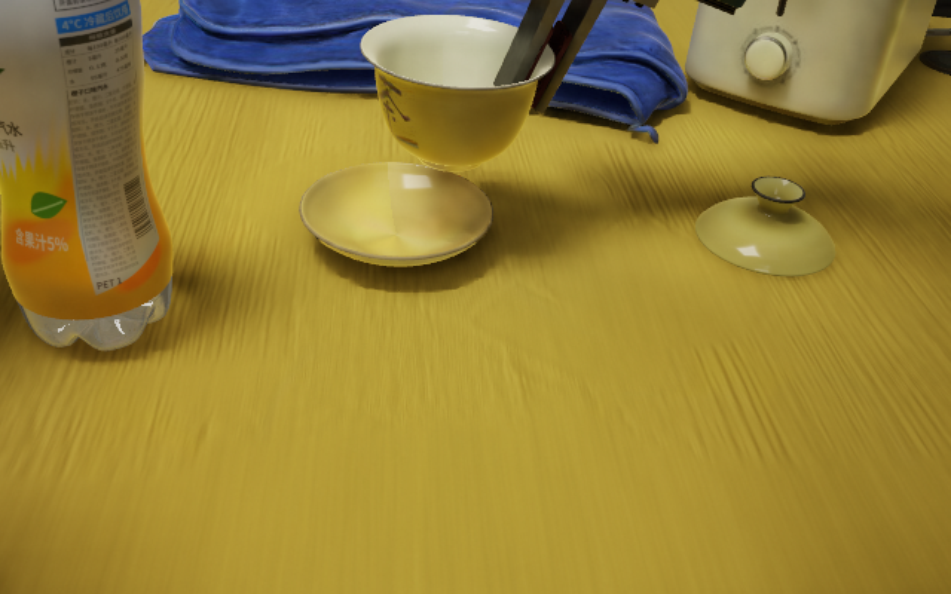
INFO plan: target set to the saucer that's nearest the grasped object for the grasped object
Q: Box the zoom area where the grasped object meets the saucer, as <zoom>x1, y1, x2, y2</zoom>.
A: <zoom>180, 0, 690, 510</zoom>
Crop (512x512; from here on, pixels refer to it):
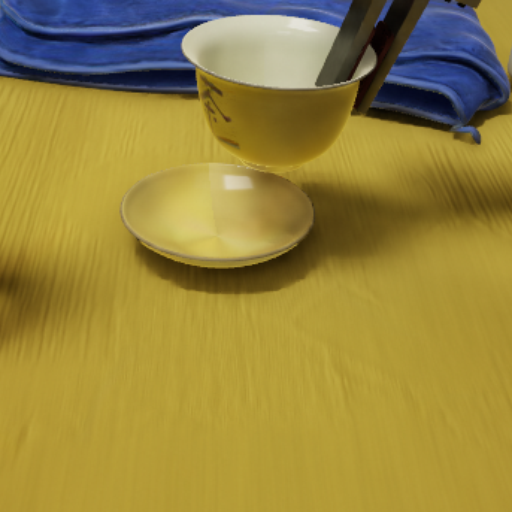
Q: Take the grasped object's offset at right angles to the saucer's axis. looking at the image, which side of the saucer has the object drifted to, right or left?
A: right
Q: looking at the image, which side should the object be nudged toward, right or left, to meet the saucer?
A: left
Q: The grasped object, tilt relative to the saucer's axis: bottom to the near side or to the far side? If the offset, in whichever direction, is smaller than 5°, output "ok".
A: ok
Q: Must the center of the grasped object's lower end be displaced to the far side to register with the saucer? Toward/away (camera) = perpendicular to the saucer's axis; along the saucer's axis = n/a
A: no
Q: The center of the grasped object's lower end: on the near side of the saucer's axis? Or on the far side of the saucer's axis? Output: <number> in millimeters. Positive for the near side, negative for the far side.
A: -11.1
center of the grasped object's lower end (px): [272, 156]
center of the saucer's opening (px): [218, 207]
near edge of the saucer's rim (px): [214, 256]
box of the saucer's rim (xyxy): [124, 164, 309, 257]
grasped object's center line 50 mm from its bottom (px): [279, 60]
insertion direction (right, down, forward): [-0.07, 0.82, 0.57]
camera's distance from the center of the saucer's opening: 48.8 cm
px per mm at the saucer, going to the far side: 1.0
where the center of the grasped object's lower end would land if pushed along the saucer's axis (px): [269, 198]
